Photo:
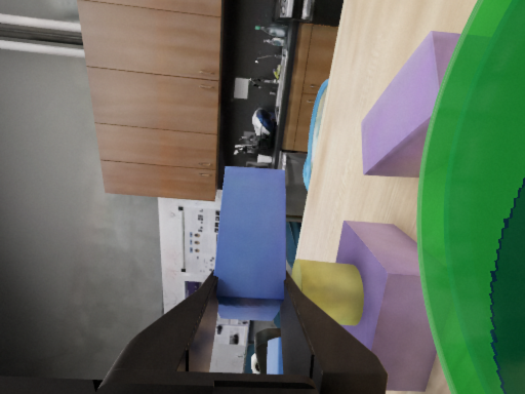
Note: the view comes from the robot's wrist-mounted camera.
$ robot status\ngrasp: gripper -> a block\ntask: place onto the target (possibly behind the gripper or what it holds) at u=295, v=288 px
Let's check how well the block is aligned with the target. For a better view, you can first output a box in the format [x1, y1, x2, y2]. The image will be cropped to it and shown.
[180, 100, 420, 340]
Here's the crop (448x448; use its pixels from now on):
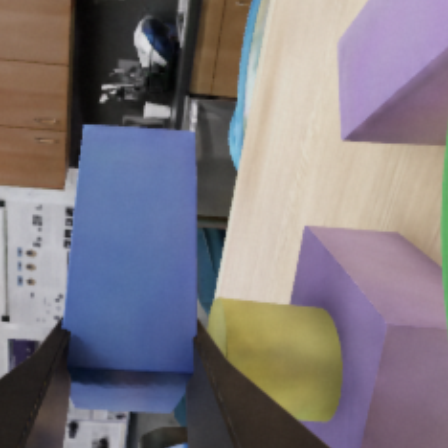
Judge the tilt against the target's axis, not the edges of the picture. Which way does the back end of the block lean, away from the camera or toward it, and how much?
Away from the camera, 2 degrees.
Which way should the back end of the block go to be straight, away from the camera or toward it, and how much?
Toward the camera, 2 degrees.
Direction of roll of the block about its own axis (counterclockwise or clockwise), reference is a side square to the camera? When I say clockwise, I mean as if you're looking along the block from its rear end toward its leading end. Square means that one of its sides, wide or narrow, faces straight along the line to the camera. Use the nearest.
counterclockwise
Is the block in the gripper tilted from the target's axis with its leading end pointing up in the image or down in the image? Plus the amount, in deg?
1° up
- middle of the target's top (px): (214, 353)
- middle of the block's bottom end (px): (183, 281)
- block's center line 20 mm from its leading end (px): (125, 279)
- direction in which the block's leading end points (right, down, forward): [1.00, 0.06, 0.04]
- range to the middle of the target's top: 20.8 cm
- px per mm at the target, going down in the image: 3.0
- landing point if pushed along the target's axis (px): (218, 284)
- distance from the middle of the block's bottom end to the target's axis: 24 mm
